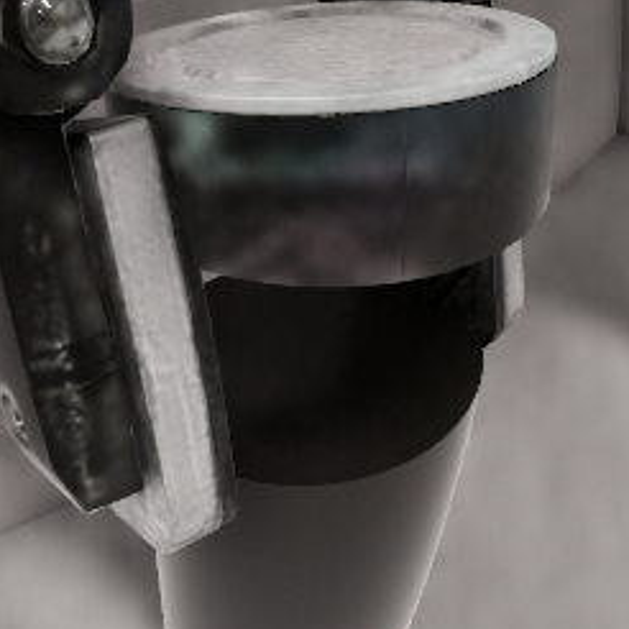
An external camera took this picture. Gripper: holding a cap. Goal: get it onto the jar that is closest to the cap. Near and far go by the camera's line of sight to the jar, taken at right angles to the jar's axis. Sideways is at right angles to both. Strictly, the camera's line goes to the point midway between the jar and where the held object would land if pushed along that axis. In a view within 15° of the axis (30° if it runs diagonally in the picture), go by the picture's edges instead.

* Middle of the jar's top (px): (308,349)
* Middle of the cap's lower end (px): (332,174)
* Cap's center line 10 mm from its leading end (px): (328,66)
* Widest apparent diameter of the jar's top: 348 px
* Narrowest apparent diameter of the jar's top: 225 px
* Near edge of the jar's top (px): (297,486)
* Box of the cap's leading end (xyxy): [116, 111, 549, 286]
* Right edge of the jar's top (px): (482,341)
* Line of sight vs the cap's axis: 68.6°
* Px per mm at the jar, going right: 8.7
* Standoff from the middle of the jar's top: 23.4 mm
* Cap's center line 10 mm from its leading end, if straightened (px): (326,68)
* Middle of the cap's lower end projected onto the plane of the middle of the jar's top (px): (330,373)
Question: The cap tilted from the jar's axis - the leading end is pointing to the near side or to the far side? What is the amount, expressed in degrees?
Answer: Near side, 3.7°
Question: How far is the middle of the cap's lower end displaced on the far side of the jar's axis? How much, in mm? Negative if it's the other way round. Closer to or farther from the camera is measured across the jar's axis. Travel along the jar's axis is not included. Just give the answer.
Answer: -4.2
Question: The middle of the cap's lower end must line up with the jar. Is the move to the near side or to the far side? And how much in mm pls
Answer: Far side, 4.2 mm
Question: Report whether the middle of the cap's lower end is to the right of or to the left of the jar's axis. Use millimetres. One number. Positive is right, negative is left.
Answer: 2.5
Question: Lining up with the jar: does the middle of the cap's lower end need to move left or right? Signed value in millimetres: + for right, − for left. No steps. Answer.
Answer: -2.5
